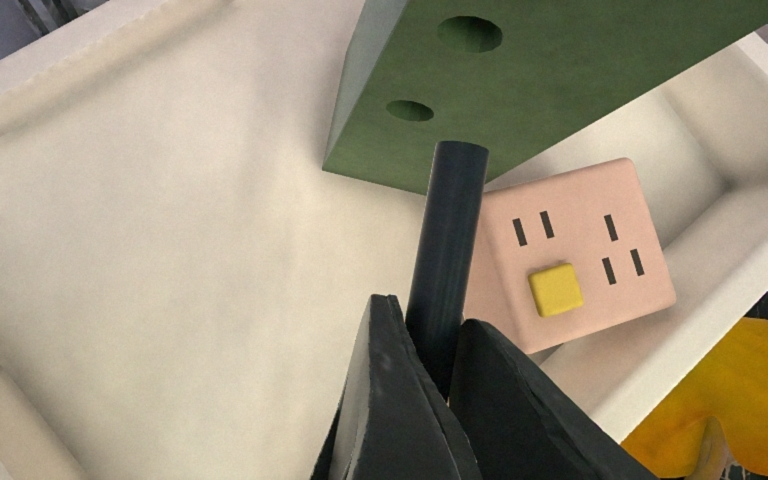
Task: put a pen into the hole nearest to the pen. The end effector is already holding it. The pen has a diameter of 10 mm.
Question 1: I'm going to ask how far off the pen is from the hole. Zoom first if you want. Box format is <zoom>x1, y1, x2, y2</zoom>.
<zoom>230, 0, 640, 410</zoom>
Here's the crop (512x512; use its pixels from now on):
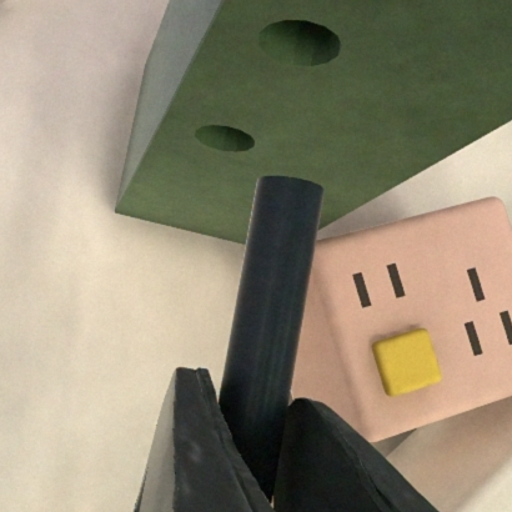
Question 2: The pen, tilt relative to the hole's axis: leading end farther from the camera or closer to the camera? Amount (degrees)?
closer, 7°
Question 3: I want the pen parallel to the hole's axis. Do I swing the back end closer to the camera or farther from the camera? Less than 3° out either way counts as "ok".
closer
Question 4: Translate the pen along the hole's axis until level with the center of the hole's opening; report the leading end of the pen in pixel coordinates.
[308, 78]
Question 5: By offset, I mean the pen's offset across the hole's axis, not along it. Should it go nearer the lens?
Yes
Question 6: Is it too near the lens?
No
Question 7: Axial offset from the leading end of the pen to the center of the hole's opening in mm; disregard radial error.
17 mm
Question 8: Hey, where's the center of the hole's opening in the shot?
[299, 44]
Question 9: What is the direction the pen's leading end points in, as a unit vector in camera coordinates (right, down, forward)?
[0.18, -0.98, 0.06]
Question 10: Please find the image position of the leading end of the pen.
[290, 185]
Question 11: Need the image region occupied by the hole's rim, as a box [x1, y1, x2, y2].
[258, 19, 341, 65]
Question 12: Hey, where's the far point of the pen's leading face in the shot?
[288, 193]
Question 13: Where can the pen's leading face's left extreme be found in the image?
[256, 180]
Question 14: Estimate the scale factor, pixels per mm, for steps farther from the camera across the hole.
4.0
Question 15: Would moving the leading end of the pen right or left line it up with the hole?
left
